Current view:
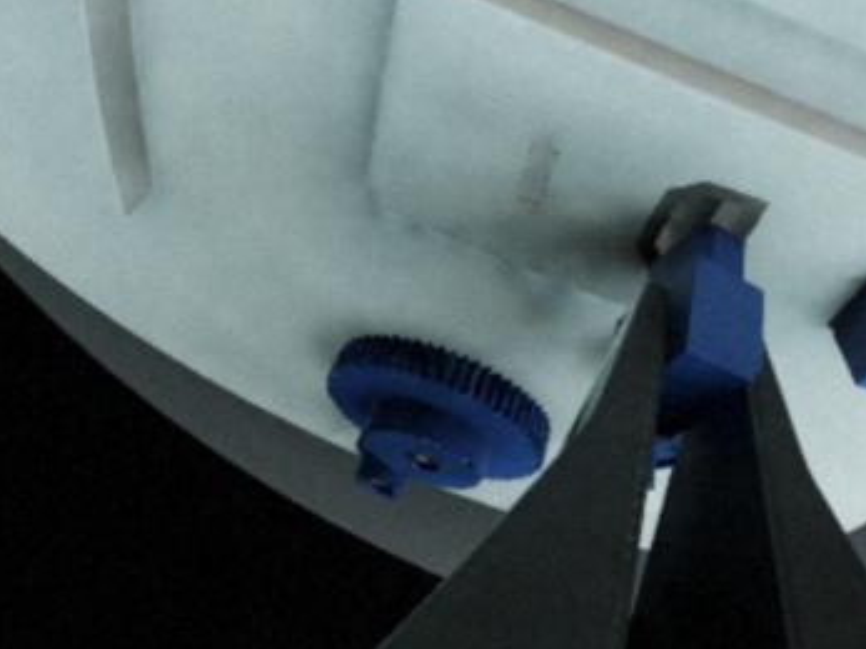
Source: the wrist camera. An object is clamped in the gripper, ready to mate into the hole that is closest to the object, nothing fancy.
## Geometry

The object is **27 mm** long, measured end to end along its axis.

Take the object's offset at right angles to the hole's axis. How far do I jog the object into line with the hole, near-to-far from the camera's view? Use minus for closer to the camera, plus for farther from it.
-2 mm
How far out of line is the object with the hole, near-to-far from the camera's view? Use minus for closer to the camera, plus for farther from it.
+2 mm
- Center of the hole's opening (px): [694, 235]
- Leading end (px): [693, 256]
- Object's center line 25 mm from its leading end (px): [677, 388]
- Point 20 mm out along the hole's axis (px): [681, 335]
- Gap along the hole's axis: 3 mm
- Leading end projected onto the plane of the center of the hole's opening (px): [695, 243]
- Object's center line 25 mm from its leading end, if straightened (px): [676, 389]
